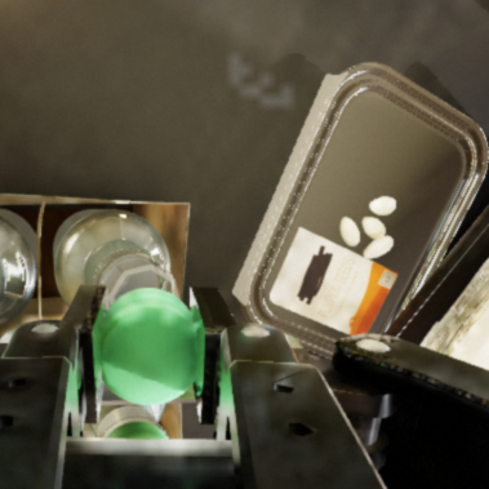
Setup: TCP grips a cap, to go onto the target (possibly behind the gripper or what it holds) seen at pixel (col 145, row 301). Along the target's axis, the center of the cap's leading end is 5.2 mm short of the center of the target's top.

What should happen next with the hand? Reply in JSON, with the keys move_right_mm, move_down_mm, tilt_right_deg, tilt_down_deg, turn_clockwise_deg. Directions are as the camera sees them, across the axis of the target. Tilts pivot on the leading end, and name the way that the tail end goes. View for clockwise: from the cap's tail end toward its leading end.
{"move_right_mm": 0.2, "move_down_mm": -7.7, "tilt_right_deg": 11, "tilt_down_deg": -5, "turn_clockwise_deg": 0}

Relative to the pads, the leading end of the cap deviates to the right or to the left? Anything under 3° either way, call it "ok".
ok
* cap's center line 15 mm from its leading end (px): (148, 354)
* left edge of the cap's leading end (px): (101, 331)
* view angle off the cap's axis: 20°
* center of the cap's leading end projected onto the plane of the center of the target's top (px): (144, 328)
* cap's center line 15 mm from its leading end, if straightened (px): (160, 348)
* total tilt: 12°
